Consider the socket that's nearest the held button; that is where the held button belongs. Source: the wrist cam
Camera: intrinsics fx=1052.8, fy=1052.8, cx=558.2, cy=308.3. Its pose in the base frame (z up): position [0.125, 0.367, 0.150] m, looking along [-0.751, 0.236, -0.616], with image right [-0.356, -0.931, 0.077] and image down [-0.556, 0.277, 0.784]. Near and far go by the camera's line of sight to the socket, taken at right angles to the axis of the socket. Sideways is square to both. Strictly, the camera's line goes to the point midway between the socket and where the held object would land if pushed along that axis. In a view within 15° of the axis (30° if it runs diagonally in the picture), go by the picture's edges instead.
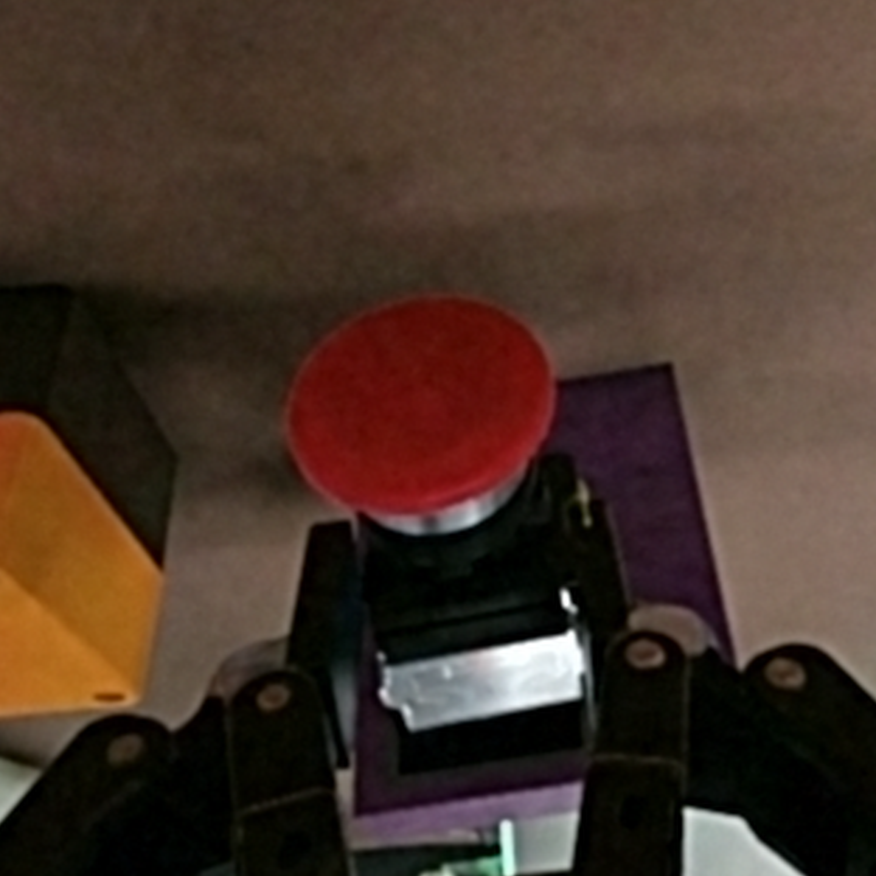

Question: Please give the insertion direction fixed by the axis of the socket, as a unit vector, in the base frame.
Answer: [-0.97, 0.23, 0.00]
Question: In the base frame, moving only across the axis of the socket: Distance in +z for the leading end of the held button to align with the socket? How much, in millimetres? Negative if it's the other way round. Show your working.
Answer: Move right ≈ -4.4 mm, along [-0.20, -0.87, -0.45]
Move away from the camera ≈ 1.2 mm, along [0.10, 0.44, -0.89]
z: -4.4 × -0.45 + 1.2 × -0.89 = 0.9 mm
Answer: 0.9
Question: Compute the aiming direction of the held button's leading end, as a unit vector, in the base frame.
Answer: [-0.95, 0.28, 0.14]
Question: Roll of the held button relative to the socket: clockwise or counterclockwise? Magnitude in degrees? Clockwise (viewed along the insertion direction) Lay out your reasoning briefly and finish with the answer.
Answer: Across its leading end, its midline runs from (408, 663) to (570, 633)
Matched to the socket, that would run from (408, 659) to (571, 637)
So it's rolled about 3° counterclockwise
Answer: counterclockwise, 3°
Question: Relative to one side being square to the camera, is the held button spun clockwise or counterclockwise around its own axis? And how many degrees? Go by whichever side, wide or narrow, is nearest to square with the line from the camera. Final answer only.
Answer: clockwise, 8°
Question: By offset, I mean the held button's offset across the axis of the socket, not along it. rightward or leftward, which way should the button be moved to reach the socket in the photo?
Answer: leftward
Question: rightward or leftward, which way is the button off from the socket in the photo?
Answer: rightward
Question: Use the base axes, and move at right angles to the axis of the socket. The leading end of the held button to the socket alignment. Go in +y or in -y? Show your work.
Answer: Move right ≈ -4.4 mm, along [-0.20, -0.87, -0.45]
Move away from the camera ≈ 1.2 mm, along [0.10, 0.44, -0.89]
y: -4.4 × -0.87 + 1.2 × 0.44 = 4.4 mm
Answer: +y
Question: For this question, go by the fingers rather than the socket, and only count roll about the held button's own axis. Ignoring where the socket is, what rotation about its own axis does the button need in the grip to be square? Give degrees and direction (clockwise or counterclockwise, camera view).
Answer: 3° clockwise
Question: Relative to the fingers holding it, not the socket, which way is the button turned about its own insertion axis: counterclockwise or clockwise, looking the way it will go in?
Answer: Counterclockwise
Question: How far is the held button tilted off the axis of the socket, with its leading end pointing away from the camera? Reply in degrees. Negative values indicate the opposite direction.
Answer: -6
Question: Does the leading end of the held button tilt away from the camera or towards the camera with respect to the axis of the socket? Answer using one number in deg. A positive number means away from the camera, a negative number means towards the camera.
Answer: -6
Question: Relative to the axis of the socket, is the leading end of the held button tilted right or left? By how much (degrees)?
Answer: left, 7°
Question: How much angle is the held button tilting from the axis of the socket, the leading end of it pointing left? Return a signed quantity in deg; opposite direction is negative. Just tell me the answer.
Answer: 7
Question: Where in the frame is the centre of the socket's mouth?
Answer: (485, 687)
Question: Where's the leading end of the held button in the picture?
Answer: (489, 648)
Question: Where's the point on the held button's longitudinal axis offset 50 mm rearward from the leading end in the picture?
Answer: (449, 497)
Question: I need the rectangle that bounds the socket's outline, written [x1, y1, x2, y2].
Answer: [396, 605, 583, 776]
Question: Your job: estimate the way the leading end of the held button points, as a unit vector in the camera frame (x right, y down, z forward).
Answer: [0.09, 0.71, 0.70]
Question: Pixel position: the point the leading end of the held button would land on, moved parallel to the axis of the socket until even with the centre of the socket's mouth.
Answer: (506, 680)
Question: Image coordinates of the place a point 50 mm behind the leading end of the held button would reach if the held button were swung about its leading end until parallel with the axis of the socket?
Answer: (429, 537)
